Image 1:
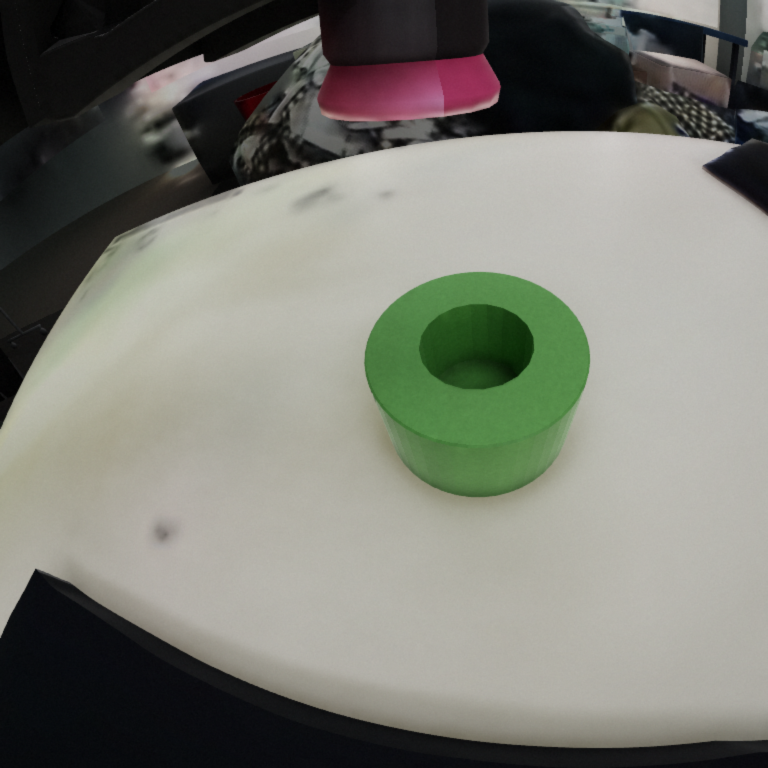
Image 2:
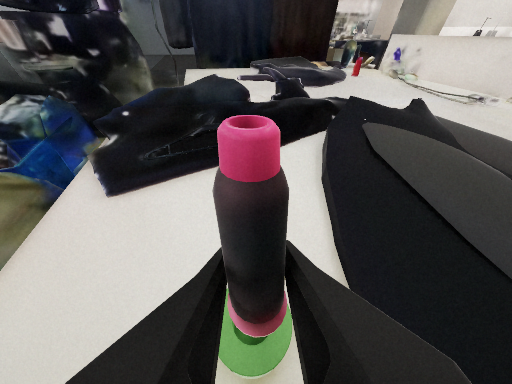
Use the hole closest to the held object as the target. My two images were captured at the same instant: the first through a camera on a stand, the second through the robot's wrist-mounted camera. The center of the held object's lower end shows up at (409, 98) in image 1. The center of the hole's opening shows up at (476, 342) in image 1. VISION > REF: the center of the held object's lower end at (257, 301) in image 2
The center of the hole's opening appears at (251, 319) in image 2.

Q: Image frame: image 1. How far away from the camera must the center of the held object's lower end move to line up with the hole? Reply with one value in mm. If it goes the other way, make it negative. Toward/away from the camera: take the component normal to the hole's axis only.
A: 1.9

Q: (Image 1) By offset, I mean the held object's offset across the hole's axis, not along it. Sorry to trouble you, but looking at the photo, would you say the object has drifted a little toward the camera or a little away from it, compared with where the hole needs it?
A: toward

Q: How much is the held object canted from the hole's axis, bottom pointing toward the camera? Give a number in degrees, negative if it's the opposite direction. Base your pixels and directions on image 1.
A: 1

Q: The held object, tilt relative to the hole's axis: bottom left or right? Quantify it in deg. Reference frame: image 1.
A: Left, 5°

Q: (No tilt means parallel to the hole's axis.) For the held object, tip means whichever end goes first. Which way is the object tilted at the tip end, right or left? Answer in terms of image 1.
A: Left
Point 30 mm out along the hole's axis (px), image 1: (473, 279)
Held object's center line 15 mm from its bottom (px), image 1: (402, 37)
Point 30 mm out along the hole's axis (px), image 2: (251, 310)
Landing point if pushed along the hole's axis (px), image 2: (255, 330)
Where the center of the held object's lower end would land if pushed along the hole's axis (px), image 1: (449, 348)
